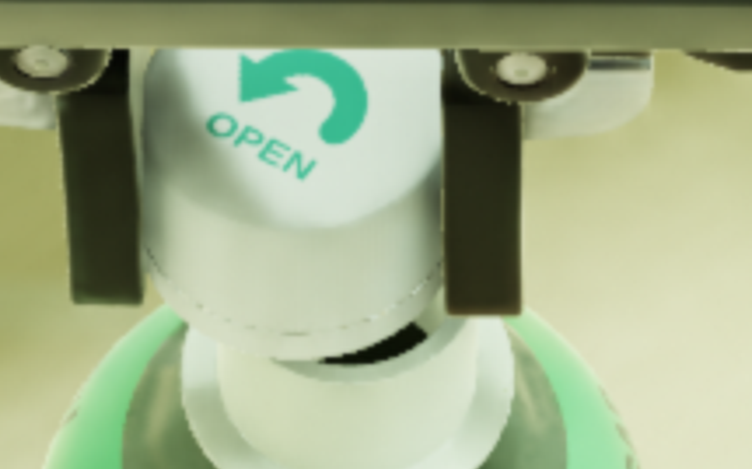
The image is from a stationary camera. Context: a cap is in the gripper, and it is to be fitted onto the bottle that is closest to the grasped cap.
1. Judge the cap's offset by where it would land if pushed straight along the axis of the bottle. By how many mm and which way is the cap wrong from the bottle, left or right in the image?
4.7 mm left

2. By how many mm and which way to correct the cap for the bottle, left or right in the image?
4.7 mm right

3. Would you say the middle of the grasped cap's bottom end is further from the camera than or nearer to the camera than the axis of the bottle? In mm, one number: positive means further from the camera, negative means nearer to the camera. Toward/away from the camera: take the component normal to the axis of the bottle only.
3.8

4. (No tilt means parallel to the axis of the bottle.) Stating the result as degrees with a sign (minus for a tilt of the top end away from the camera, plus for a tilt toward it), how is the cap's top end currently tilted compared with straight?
-4°

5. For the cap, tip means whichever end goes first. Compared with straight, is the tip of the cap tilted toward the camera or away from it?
The tip is tilted 4° toward the camera.
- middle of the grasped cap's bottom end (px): [299, 226]
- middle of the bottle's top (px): [348, 268]
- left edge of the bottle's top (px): [214, 267]
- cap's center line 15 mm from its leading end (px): [296, 136]
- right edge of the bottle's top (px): [482, 269]
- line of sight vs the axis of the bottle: 30°
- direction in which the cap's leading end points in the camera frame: [0.04, 0.56, 0.83]
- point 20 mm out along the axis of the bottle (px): [350, 159]
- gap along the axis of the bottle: 1.3 mm
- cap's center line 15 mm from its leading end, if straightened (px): [299, 144]
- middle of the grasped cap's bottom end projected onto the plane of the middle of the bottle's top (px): [299, 233]
